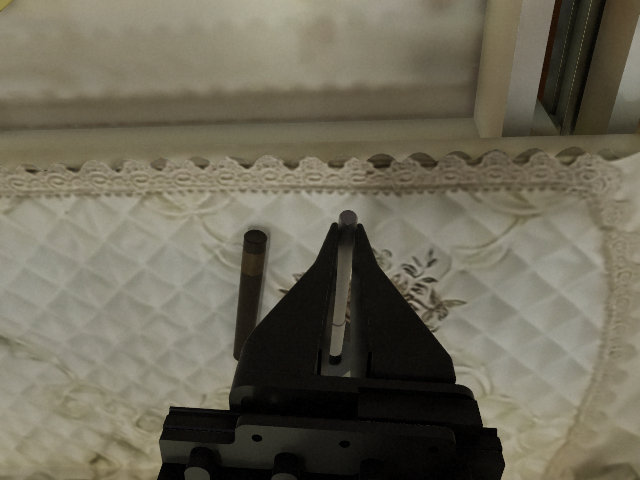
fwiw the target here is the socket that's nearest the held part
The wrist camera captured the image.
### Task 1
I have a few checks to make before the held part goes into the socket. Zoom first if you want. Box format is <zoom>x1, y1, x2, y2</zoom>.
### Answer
<zoom>260, 290, 360, 390</zoom>
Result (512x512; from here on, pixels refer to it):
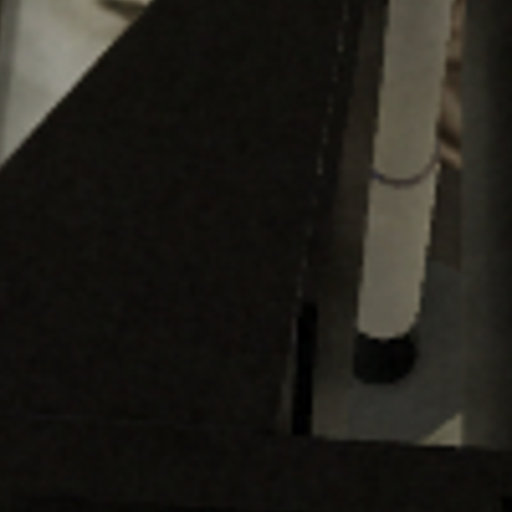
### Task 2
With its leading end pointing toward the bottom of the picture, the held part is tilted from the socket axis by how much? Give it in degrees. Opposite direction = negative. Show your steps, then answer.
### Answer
Leading end at (382, 304)
50 mm back along its center line: (399, 146)
If it were straight, that would be at (389, 198)
The difference has a component of 52.5 px toward the top of the picture
At about 9.87 px/mm, that's 52.5 / 9.87 = 5.3 mm
Its tail end leans asin(5.3 / 50) = 6° that way, so its leading end points toward the bottom of the picture
So: 6
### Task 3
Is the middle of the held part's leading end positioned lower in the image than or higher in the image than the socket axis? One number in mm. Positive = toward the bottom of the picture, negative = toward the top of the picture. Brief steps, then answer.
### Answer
Leading end at (382, 304), socket at (378, 344)
Gap along the axis ≈ 21.5 mm
Pushed straight in, it lands at (380, 341)
Its miss has a component of 2.9 px toward the top of the picture
Scale that way ≈ 8.21 px/mm
Offset = 2.9 / 8.21 = 0.4 mm
So: -0.4
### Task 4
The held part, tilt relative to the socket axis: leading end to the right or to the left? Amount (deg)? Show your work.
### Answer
Leading end at (382, 304)
50 mm back along its center line: (399, 146)
If it were straight, that would be at (389, 198)
The difference has a component of 10.3 px to the right
At about 10.08 px/mm, that's 10.3 / 10.08 = 1.0 mm
Its tail end leans asin(1.0 / 50) = 1° that way, so its leading end points to the left
So: 1° left
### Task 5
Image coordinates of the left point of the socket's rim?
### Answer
(337, 344)
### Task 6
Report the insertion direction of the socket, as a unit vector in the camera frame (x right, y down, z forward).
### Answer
[0.01, 0.39, 0.92]
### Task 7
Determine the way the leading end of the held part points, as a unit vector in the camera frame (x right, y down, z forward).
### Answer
[-0.01, 0.49, 0.87]
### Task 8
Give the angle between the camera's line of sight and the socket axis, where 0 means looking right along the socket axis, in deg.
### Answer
11
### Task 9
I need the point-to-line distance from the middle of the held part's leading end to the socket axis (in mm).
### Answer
0.4
